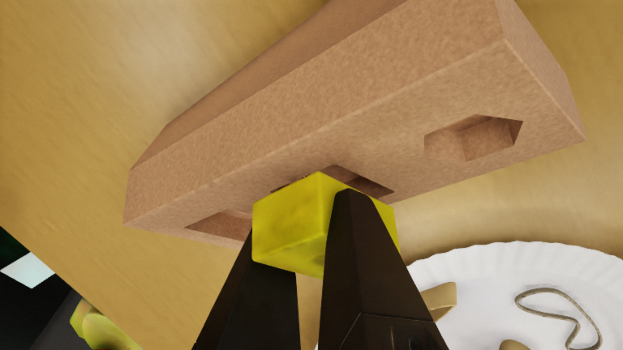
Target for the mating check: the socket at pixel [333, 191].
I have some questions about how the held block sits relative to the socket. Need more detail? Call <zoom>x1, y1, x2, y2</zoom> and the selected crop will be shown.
<zoom>110, 30, 430, 350</zoom>
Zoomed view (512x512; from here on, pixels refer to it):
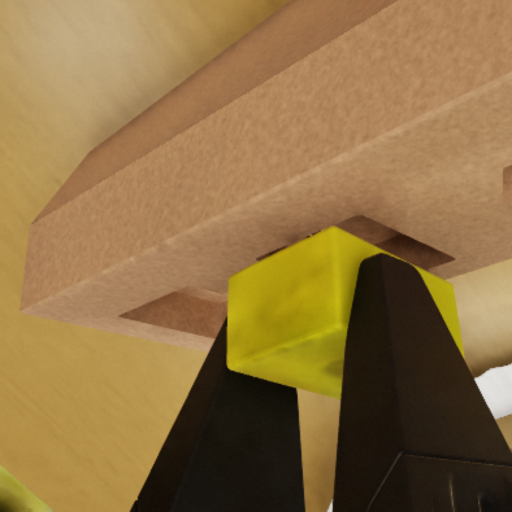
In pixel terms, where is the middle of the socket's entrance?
[357, 258]
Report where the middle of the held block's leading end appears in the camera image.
[341, 278]
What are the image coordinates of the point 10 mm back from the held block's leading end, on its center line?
[342, 330]
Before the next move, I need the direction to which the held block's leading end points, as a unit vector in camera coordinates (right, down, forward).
[0.01, -0.88, 0.48]
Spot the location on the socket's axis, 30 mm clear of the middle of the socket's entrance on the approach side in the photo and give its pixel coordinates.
[368, 401]
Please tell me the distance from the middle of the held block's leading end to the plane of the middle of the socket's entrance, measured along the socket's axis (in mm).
11.8 mm
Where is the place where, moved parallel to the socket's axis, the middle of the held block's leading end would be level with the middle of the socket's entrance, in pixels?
[337, 219]
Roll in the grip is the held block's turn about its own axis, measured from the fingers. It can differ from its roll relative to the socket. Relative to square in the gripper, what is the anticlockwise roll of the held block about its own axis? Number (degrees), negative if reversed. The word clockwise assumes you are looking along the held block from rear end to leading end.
3
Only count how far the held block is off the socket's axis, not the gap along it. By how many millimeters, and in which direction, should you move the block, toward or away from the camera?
20.6 mm away from the camera
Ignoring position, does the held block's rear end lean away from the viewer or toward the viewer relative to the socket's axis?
Toward
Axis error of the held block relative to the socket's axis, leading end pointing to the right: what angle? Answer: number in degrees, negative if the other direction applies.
3
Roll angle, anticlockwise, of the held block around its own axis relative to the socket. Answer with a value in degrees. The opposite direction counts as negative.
3
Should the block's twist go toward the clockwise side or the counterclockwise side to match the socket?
clockwise
